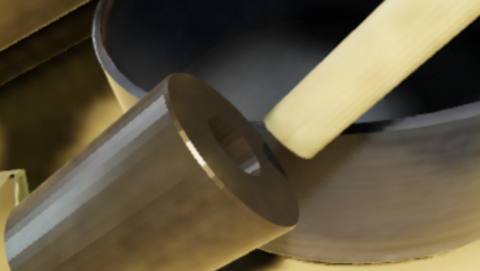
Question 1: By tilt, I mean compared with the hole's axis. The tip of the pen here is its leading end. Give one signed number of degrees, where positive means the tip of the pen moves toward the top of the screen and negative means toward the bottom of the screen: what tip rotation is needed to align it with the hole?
9
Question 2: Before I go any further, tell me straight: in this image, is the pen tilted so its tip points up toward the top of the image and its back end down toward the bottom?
No
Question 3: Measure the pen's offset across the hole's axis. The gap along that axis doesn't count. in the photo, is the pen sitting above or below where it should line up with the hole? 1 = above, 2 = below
2
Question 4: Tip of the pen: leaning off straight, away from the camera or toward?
Away
